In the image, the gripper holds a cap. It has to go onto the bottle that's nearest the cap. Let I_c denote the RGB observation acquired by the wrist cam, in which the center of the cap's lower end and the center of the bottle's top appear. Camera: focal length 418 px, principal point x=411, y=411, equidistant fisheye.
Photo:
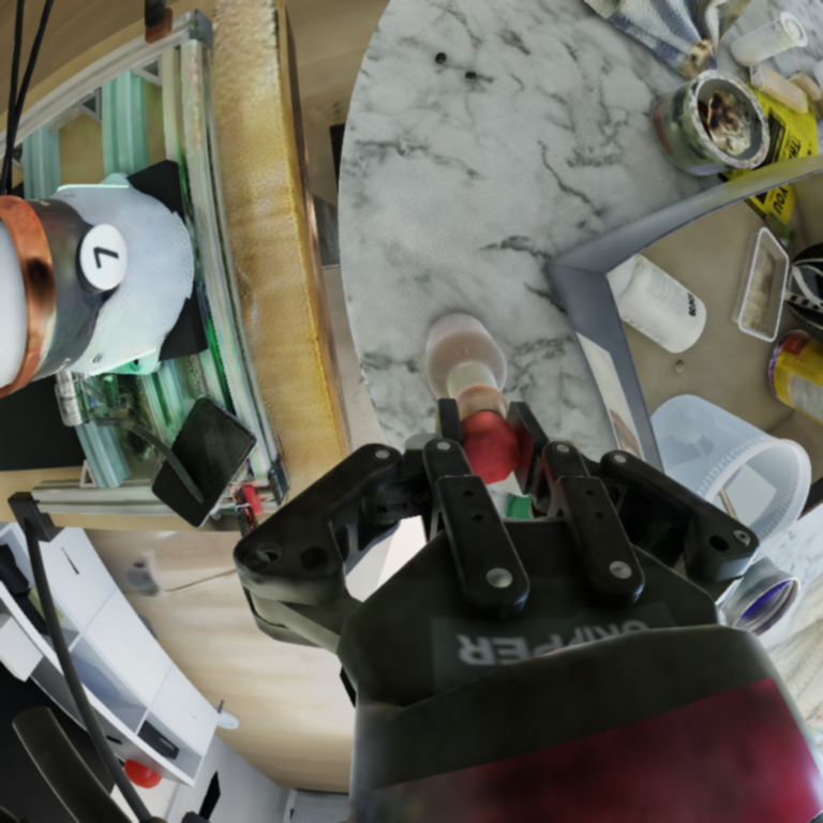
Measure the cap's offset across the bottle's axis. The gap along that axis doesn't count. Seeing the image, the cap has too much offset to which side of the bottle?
The left
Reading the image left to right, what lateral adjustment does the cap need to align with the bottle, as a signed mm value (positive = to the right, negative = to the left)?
+2.2 mm
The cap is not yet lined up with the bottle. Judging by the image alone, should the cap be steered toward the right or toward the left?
Toward the right
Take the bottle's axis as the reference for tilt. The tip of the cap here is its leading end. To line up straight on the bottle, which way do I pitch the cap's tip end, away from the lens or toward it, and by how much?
Away from the lens, 5°
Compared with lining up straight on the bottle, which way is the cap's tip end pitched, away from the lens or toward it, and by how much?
Toward the lens, 5°
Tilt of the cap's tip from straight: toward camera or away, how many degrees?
Toward, 5°
